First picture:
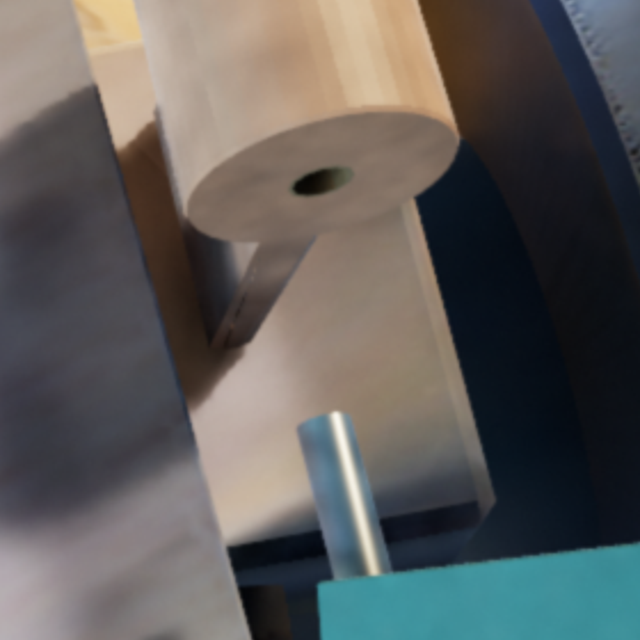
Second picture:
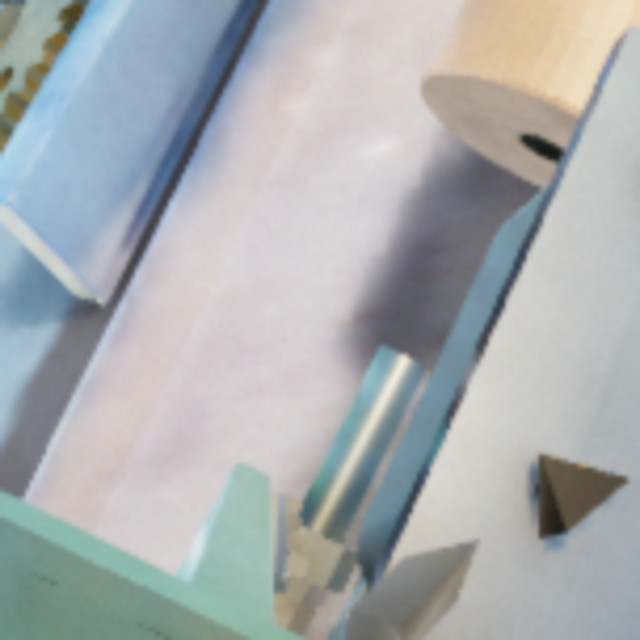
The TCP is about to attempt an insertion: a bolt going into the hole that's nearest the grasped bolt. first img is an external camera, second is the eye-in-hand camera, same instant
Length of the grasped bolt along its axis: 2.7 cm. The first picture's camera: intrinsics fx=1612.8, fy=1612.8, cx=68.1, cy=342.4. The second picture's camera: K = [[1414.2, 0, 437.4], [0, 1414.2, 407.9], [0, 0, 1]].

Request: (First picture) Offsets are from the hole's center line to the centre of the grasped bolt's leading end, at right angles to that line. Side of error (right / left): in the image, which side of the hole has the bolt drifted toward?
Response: Left
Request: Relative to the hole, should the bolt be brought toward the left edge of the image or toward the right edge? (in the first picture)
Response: It should be brought toward the right edge.
